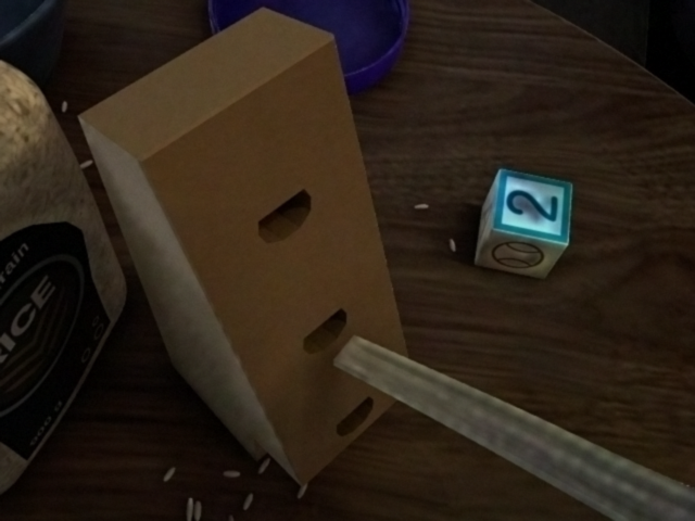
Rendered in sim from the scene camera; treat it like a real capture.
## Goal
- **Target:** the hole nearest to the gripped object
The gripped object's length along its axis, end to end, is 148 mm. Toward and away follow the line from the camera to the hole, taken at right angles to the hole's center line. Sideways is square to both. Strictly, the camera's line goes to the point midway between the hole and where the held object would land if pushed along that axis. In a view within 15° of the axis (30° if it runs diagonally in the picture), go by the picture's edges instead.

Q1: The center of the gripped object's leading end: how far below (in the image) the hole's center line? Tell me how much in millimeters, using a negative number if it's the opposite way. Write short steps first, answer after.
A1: Leading end at (345, 350), hole at (326, 334)
Gap along the axis ≈ 7.9 mm
Pushed straight in, it lands at (325, 335)
Its miss has a component of 1.8 px toward the bottom of the picture
Scale that way ≈ 3.84 px/mm
Offset = 1.8 / 3.84 = 0.5 mm
Final answer: +0.5
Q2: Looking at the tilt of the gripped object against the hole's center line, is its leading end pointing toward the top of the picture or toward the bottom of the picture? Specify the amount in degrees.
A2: down, 10 degrees
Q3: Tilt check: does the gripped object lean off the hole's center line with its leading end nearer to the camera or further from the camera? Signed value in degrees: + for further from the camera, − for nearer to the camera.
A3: -5
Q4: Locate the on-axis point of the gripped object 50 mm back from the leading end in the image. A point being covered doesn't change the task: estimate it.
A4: (524, 438)
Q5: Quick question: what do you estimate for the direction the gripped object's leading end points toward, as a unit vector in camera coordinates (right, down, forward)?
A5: [-0.79, -0.32, 0.52]
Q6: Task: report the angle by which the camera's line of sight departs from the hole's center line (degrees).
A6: 54 degrees
